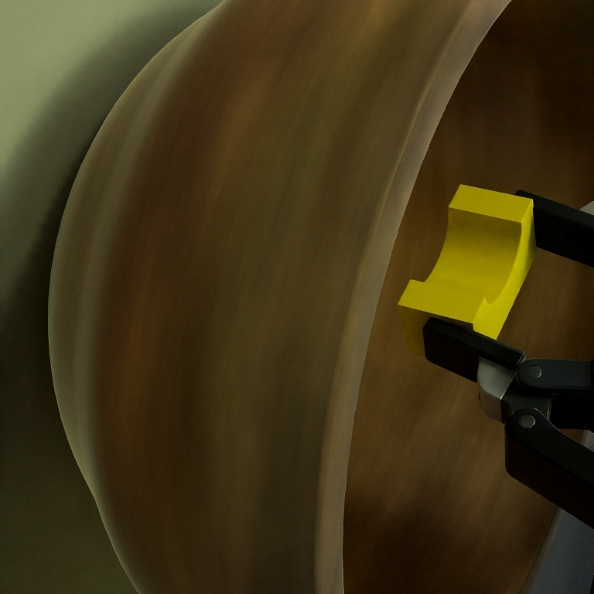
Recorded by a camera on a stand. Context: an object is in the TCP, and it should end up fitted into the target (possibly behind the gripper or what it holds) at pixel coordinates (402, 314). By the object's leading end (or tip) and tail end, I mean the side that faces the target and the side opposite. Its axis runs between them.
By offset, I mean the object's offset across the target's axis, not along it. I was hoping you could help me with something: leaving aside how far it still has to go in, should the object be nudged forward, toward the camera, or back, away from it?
forward

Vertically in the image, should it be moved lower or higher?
Lower

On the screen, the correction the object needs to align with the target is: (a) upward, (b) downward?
(b) downward
